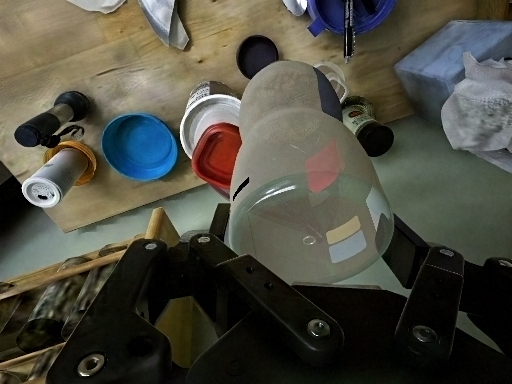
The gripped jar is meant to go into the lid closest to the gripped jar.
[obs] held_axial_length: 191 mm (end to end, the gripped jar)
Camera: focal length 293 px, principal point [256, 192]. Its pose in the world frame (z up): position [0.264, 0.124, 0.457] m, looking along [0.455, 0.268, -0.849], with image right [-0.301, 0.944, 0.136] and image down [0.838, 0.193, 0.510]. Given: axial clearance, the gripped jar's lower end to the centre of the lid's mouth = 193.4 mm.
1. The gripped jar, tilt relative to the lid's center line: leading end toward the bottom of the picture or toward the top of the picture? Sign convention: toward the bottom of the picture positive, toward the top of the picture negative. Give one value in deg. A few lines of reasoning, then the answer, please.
Leading end at [283, 90]
50 mm back along its center line: [287, 114]
If it were straight, that would be at [297, 103]
The difference has a component of 11.3 px toward the bottom of the picture
At about 1.2 px/mm, that's 11.3 / 1.2 = 9.4 mm
Its tail end leans asin(9.4 / 50) = 11° that way, so its leading end points toward the top of the picture
Answer: -11

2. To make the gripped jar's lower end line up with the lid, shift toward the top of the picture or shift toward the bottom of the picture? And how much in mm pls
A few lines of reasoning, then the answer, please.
Leading end at [283, 90], lid at [257, 58]
Gap along the axis ≈ 193.4 mm
Pushed straight in, it lands at [256, 63]
Its miss has a component of 4.0 px toward the bottom of the picture
Scale that way ≈ 0.71 px/mm
Offset = 4.0 / 0.71 = 5.6 mm
Answer: up, 5.6 mm

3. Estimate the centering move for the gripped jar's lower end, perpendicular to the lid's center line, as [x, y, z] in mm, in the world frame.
[-6.1, 0.4, 0.0]

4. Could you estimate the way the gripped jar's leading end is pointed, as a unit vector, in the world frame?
[-0.22, 0.08, -0.97]

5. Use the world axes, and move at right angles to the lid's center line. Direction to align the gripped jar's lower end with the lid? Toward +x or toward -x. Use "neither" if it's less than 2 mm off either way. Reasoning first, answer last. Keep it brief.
Move to the right ≈ 2.3 mm, along [-0.30, 0.95, 0.00]
Move toward the bottom of the picture ≈ -5.6 mm, along [0.95, 0.30, 0.00]
x: 2.3 × -0.3 + -5.6 × 0.95 = -6.0 mm
Answer: -x

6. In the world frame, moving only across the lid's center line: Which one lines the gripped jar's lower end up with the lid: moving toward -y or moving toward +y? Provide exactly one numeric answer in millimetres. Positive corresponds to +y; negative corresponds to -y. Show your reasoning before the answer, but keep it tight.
Move to the right ≈ 2.3 mm, along [-0.30, 0.95, 0.00]
Move toward the bottom of the picture ≈ -5.6 mm, along [0.95, 0.30, 0.00]
y: 2.3 × 0.95 + -5.6 × 0.3 = 0.5 mm
Answer: 0.5

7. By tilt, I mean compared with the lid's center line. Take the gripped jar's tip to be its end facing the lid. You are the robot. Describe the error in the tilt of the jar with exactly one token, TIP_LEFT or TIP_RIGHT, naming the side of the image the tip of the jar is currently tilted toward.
TIP_RIGHT

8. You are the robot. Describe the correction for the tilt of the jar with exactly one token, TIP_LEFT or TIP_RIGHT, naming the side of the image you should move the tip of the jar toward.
TIP_LEFT
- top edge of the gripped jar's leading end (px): [285, 59]
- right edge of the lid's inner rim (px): [277, 58]
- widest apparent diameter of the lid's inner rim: 43 px
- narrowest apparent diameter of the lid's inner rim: 38 px
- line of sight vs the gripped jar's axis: 23 degrees
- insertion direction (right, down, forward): [-0.14, -0.51, 0.85]
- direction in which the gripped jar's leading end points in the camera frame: [0.01, -0.67, 0.74]
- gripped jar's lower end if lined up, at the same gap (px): [286, 83]
